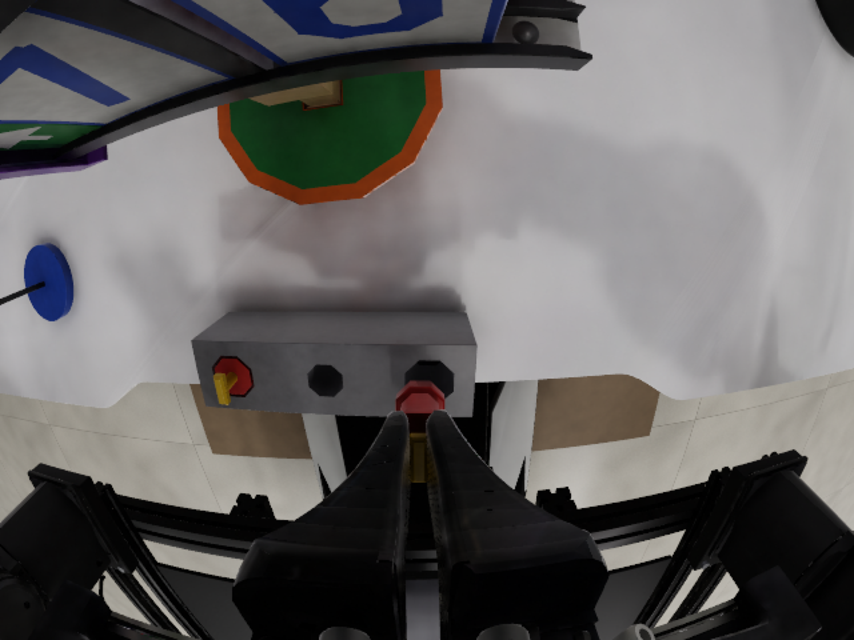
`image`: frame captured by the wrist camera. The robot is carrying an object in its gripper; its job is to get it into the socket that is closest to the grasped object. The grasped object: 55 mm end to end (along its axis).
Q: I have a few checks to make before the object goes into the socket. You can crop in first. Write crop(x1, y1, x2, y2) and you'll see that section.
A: crop(310, 340, 550, 580)
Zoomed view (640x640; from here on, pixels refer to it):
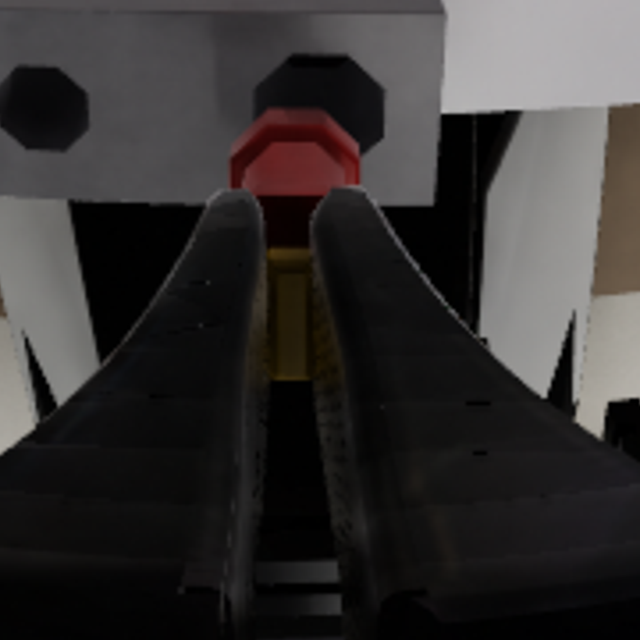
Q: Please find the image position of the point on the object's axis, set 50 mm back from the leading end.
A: [291, 306]
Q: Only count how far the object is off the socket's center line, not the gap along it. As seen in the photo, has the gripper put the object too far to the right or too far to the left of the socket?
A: It has put it too far to the left.
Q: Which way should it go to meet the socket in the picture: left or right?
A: Right
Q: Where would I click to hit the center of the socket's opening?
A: [318, 114]
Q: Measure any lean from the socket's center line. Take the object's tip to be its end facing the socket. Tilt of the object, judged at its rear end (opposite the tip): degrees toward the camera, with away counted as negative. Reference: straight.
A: 13°
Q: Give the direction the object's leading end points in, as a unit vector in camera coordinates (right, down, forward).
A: [-0.01, -0.11, 0.99]
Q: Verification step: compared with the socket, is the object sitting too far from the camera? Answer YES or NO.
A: YES
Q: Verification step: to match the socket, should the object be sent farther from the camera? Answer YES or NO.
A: NO
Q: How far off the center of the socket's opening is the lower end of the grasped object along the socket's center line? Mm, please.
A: 13.9 mm
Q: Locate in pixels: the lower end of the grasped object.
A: [295, 167]
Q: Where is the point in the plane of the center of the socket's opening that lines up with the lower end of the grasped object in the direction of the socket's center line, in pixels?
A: [295, 123]
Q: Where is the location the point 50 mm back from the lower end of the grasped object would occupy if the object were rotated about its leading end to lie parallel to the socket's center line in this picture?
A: [292, 390]
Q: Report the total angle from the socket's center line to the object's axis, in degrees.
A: 13°
